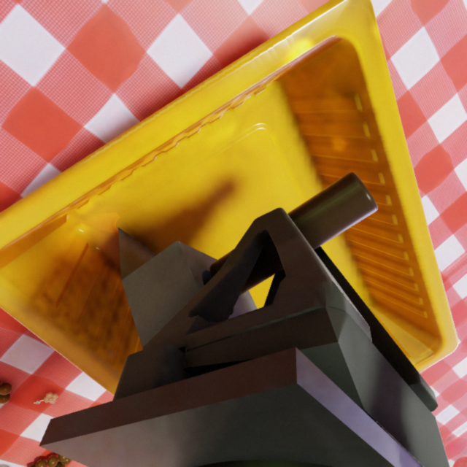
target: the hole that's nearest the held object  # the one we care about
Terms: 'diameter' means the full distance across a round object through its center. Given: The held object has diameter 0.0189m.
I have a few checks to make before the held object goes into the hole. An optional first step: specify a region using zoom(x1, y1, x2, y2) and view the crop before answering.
zoom(140, 160, 330, 350)
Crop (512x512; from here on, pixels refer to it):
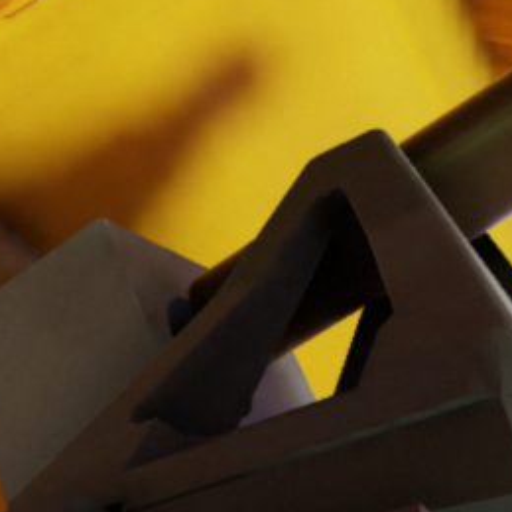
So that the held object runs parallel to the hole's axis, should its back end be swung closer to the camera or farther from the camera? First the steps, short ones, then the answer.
If it were straight, the held object would be seen about 71° from end-on
It's seen about 69° from end-on
Its back end leans 71 - 69 = 2° closer to the camera, so its leading end points farther from the camera
=> farther
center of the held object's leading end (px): (219, 329)
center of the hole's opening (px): (210, 355)
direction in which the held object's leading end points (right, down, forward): [-0.80, 0.54, 0.27]
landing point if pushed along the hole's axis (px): (205, 338)
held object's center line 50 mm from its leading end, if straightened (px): (472, 163)
